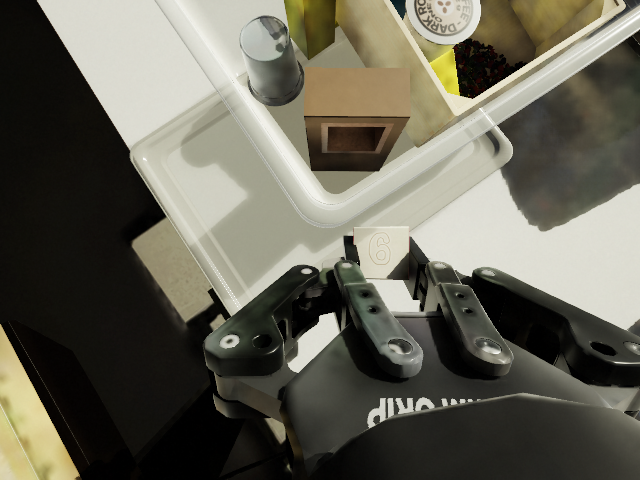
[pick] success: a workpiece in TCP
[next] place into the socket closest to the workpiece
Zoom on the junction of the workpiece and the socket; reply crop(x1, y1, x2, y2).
crop(230, 80, 460, 310)
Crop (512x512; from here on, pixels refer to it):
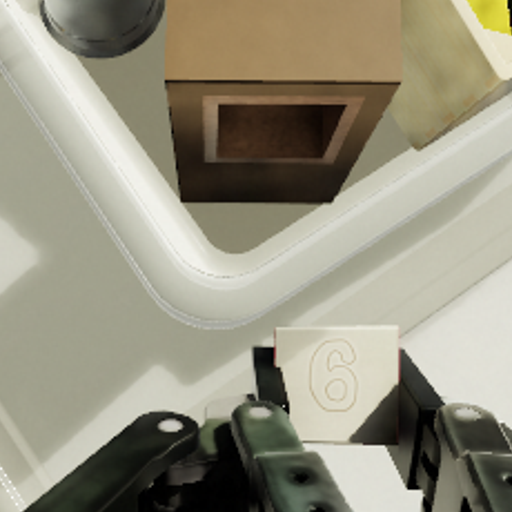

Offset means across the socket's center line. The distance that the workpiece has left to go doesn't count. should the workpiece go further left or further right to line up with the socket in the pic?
further left

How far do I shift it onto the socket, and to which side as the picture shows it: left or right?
16 mm to the left

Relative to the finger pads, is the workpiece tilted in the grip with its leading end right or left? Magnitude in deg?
0.2° right

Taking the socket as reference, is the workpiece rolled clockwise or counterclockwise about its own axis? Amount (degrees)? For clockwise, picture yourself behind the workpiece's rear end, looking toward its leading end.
9.0° counterclockwise

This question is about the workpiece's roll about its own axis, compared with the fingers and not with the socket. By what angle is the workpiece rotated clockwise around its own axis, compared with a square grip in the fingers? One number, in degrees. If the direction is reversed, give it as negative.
-8.7

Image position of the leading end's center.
[333, 333]

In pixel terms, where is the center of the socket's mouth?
[275, 133]

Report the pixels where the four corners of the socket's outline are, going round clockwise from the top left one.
[218, 103], [346, 104], [323, 158], [216, 157]

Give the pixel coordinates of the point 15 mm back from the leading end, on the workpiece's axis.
[333, 387]

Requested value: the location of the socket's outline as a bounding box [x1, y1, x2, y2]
[216, 103, 346, 158]

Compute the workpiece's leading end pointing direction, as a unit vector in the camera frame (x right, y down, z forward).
[0.02, -1.00, 0.09]

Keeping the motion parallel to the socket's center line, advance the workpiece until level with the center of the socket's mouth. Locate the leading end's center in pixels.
[331, 128]
